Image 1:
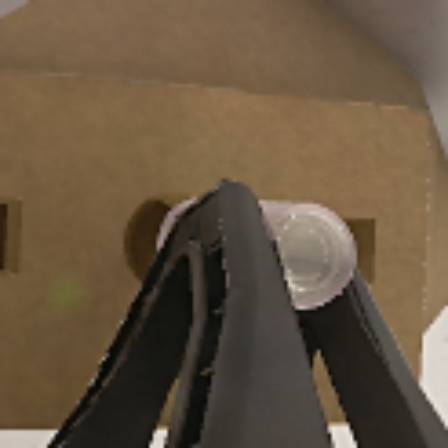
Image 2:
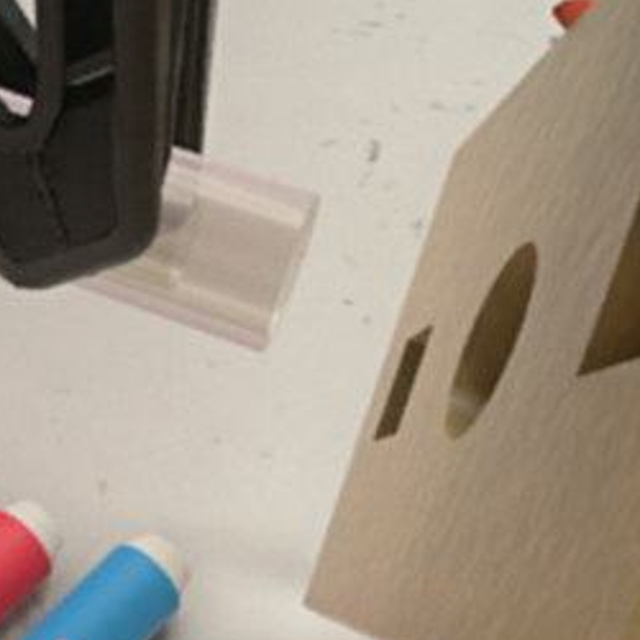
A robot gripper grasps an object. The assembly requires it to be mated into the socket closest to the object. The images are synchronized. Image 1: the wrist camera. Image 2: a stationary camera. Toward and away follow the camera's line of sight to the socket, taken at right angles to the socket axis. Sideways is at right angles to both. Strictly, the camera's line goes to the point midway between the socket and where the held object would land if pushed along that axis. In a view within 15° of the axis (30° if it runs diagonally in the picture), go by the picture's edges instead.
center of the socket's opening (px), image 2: (488, 343)
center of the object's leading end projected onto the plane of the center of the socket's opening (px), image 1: (165, 243)
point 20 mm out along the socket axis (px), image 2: (291, 280)

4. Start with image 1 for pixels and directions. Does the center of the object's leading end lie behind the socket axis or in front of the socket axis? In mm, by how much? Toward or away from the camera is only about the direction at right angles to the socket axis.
in front, 1.6 mm

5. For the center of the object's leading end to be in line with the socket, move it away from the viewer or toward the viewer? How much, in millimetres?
away, 1.6 mm
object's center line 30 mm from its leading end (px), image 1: (289, 253)
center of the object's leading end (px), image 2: (291, 276)
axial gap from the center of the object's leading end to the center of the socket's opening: 20.2 mm
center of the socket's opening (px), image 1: (173, 243)
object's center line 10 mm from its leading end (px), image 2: (192, 242)

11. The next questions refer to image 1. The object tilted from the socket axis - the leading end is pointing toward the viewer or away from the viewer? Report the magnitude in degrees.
toward, 8°

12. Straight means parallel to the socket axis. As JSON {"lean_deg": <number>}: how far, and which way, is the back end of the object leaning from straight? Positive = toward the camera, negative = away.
{"lean_deg": -8}
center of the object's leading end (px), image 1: (198, 242)
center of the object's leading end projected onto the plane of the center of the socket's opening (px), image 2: (493, 340)

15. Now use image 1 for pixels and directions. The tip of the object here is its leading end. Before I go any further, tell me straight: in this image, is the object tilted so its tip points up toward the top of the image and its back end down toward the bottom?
Yes
